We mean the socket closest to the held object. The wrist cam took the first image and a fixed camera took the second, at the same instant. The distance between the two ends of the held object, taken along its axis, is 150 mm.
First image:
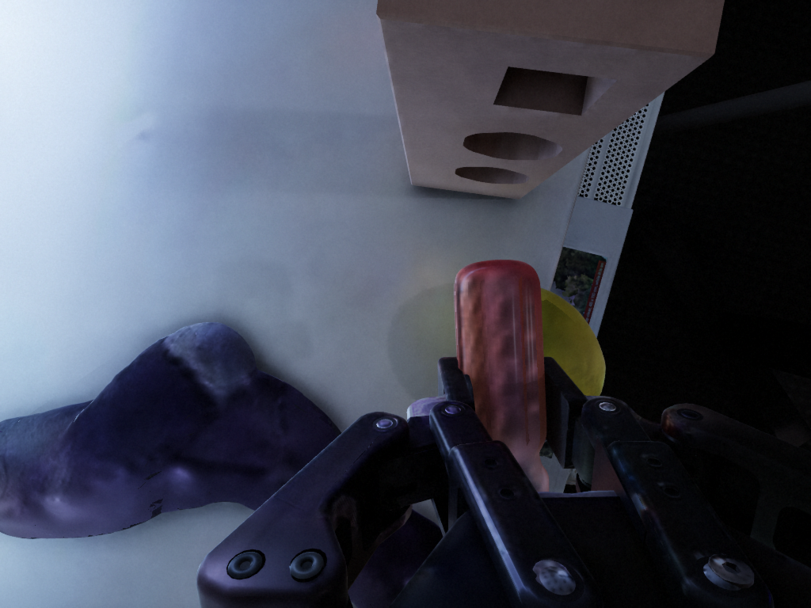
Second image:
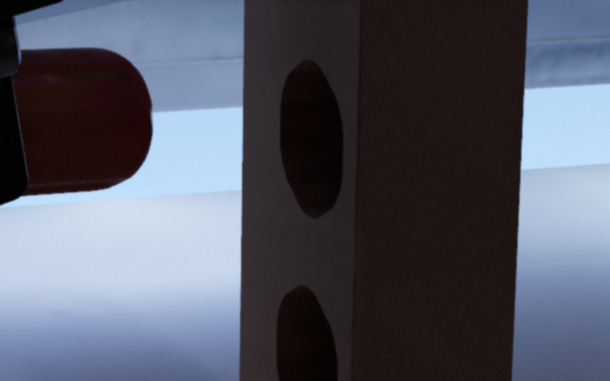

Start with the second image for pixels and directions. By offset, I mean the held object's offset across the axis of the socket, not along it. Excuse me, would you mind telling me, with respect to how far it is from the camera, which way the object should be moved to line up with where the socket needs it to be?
Farther from the camera
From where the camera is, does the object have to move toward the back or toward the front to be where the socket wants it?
back
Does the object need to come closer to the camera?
No.
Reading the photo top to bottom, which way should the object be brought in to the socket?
Toward the bottom
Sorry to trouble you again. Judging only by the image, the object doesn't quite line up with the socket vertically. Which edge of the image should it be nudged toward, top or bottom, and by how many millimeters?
Bottom, 7.6 mm
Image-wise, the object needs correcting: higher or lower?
Lower
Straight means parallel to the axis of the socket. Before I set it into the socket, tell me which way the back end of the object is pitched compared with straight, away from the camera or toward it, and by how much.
Toward the camera by 12°
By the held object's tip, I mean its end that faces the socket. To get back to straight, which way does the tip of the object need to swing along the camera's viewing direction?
Toward the camera
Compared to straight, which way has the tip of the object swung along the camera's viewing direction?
Away from the camera
